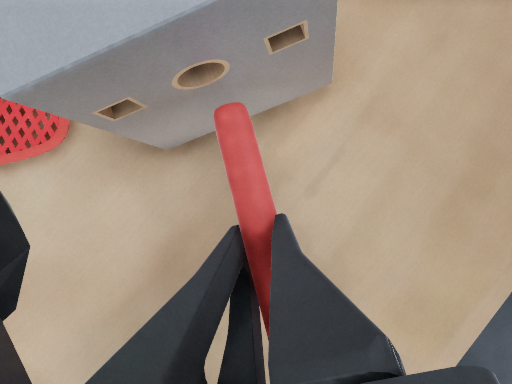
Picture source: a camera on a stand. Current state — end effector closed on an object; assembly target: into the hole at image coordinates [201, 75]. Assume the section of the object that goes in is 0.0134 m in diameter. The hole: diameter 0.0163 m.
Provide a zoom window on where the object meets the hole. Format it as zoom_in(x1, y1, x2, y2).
zoom_in(120, 30, 370, 280)
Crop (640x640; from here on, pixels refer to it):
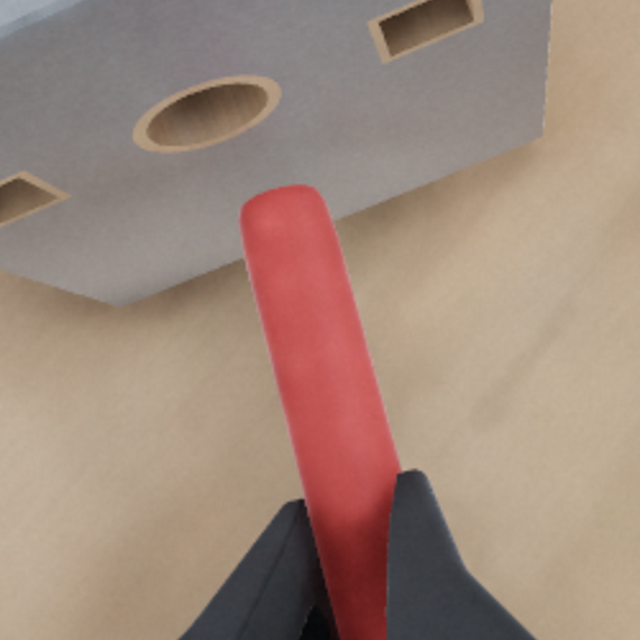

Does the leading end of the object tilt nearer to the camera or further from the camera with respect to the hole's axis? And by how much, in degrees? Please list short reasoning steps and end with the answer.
If it were straight, the object would be seen about 73° from end-on
It's seen about 72° from end-on
Its rear end leans 73 - 72 = 1° nearer to the camera, so its leading end points further from the camera
=> Further, 1°

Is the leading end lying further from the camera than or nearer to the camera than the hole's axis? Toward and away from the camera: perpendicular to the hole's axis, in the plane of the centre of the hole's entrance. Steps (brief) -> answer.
Leading end at [278, 199], hole at [207, 116]
Gap along the axis ≈ 10.4 mm
Pushed straight in, it lands at [253, 130]
Its miss has a component of 28.8 px further from the camera
Scale that way ≈ 2.85 px/mm
Offset = 28.8 / 2.85 = 10.1 mm
=> Further
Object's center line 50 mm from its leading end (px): [371, 553]
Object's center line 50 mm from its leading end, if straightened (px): [402, 544]
